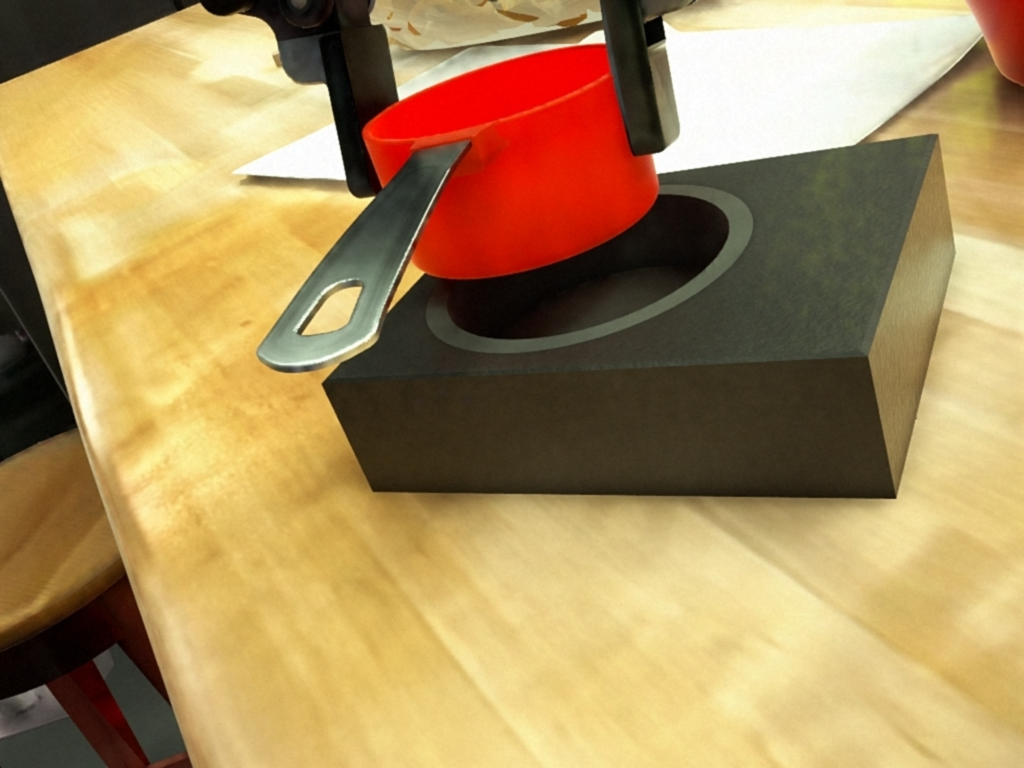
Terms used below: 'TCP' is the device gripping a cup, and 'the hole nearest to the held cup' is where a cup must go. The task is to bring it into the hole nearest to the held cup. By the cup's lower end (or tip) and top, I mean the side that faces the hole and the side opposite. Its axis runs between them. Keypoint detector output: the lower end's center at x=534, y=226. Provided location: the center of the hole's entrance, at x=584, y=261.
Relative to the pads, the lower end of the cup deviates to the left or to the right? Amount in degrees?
Right, 1.7°
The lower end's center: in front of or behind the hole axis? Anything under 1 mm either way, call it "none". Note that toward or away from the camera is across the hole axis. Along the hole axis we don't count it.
Behind
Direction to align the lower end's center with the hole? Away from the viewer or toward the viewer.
Toward
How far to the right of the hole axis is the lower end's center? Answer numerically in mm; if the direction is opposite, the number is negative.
-8.2
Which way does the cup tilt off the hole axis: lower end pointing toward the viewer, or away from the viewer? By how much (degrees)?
Toward, 2.7°
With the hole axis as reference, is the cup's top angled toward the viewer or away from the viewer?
Away
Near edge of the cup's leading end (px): x=547, y=268
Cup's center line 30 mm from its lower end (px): x=498, y=102
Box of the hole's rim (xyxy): [446, 194, 729, 339]
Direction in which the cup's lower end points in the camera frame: [0.28, 0.86, 0.43]
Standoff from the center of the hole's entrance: 5.9 mm
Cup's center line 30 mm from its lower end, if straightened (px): x=493, y=105
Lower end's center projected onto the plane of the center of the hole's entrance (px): x=542, y=248
